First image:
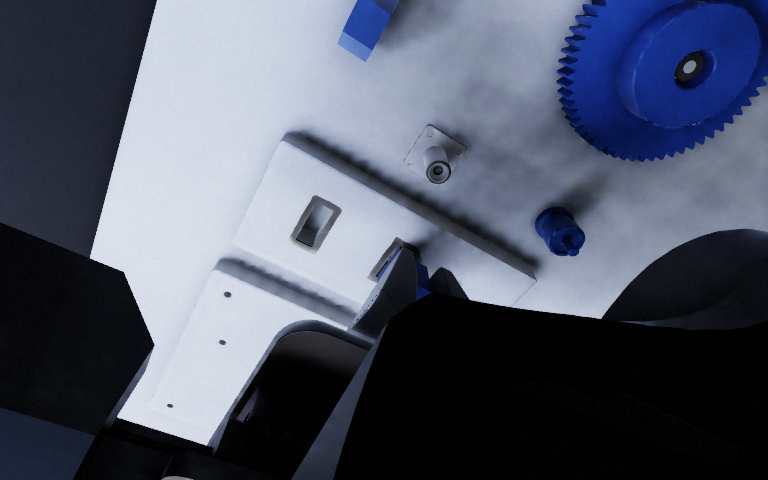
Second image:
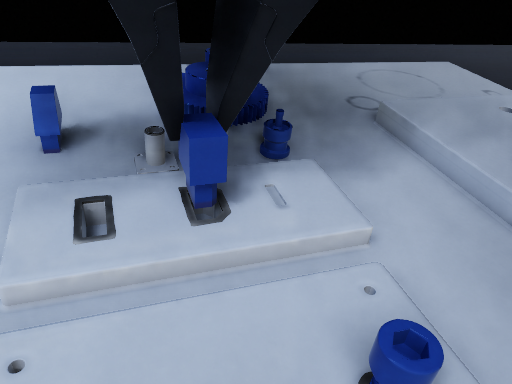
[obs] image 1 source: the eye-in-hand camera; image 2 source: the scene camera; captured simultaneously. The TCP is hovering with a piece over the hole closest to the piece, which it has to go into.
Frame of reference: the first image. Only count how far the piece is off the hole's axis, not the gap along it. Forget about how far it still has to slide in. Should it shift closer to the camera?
No

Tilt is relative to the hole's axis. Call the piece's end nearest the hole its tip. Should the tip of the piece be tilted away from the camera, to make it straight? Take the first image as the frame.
No

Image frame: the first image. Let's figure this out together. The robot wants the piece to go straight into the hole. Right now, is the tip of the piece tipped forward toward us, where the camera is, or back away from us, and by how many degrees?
Back away from us, 3 degrees.

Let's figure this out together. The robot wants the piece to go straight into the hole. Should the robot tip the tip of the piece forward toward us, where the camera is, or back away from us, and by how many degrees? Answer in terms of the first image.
Forward toward us, 3 degrees.
